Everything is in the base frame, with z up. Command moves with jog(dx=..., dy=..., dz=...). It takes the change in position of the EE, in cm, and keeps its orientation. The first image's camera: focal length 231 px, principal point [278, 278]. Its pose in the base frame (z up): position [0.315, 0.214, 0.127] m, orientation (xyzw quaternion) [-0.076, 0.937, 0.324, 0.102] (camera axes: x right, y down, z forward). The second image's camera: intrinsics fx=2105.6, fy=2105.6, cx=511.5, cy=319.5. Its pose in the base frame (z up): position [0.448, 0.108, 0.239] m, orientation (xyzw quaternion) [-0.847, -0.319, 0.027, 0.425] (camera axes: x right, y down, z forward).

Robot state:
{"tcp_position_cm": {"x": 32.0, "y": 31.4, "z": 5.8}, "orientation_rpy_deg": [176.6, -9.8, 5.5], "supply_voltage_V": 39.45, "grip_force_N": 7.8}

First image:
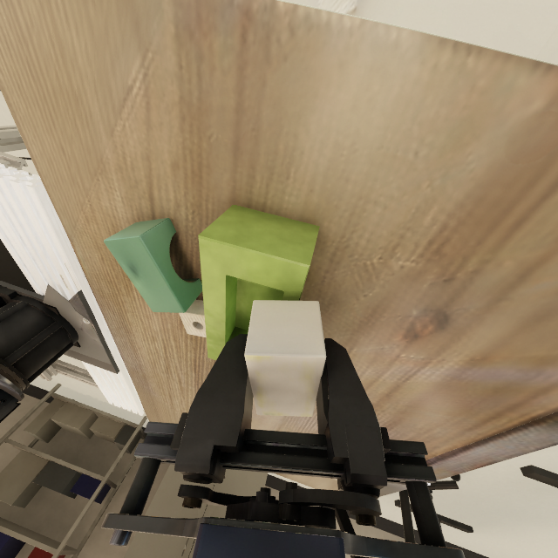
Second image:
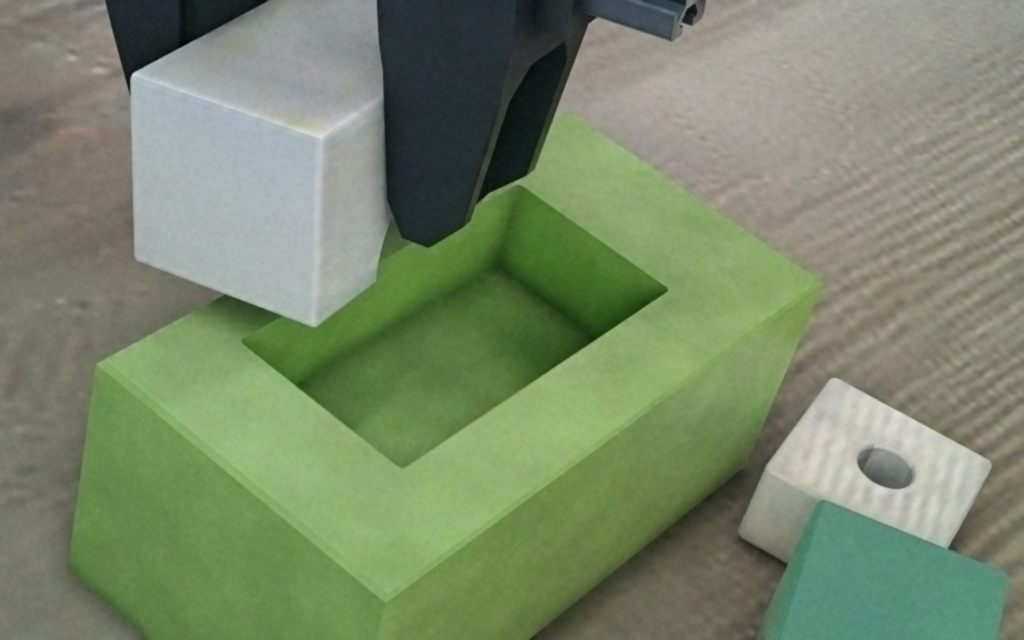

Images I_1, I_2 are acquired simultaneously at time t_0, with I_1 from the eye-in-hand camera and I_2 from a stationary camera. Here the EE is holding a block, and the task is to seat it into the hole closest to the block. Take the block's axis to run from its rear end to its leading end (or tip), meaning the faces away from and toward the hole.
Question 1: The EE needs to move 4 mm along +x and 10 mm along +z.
jog(dx=0.4, dy=0.0, dz=1.0)

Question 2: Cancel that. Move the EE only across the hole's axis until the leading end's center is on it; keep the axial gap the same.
jog(dx=2.3, dy=0.2, dz=0.0)

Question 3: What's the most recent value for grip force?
7.8 N
